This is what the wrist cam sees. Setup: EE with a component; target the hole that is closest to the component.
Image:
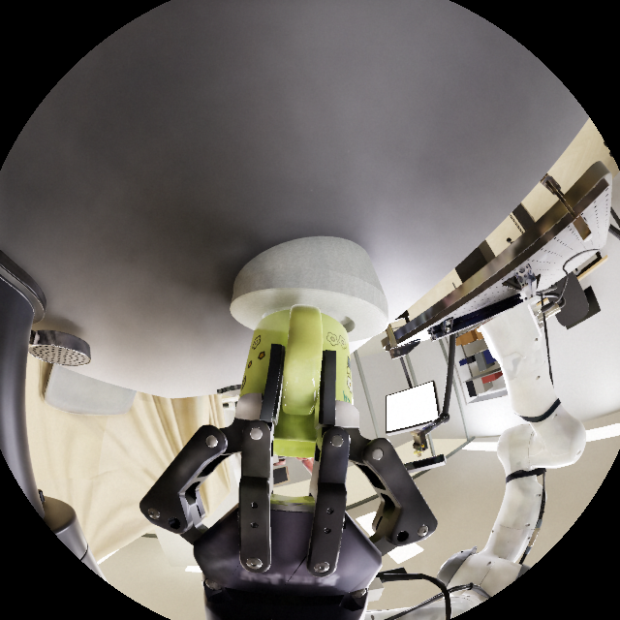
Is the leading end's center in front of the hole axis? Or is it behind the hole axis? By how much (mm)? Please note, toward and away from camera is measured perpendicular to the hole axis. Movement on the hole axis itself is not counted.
Unclear from this view: somewhere between 19.0 mm in front and 6.0 mm in front. A closer look or another angle would help.
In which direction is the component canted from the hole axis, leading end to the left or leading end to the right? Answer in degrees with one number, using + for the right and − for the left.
-1
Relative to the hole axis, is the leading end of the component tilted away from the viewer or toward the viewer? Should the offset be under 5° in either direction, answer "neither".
away
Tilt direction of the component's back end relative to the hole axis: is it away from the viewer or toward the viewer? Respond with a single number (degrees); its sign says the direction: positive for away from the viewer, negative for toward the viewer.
-21
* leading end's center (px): (300, 340)
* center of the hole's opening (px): (308, 324)
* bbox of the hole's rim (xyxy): [262, 306, 355, 337]
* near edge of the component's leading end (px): (302, 307)
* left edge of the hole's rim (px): (262, 319)
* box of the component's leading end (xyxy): [254, 308, 348, 363]
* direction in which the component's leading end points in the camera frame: [0.04, -0.74, 0.68]
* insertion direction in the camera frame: [0.09, -0.93, 0.37]
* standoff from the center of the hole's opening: 17.8 mm
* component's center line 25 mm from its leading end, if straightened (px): (298, 368)
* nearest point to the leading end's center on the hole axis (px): (306, 342)
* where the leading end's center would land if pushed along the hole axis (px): (302, 321)
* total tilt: 21°
